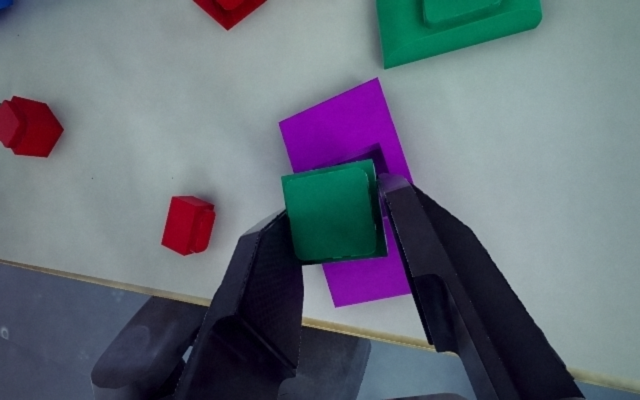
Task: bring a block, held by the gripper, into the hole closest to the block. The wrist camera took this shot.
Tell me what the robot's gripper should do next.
Tilt the block's back end 4.4° left, pivoting on its leading end. Turn it 8.5° counterclockwise, as seen from its back end. Move the block 3.1 mm right and 8.7 mm toward the top of the picture. Then guide it straight in.

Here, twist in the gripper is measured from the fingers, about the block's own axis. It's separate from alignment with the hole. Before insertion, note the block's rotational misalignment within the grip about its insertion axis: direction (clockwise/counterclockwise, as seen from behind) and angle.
Clockwise, 7.6°
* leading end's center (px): (340, 211)
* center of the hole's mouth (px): (355, 189)
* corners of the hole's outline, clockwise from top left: (311, 167), (379, 142), (402, 214), (332, 233)
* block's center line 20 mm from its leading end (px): (331, 215)
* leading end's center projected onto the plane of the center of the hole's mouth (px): (348, 209)
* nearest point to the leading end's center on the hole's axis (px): (348, 189)
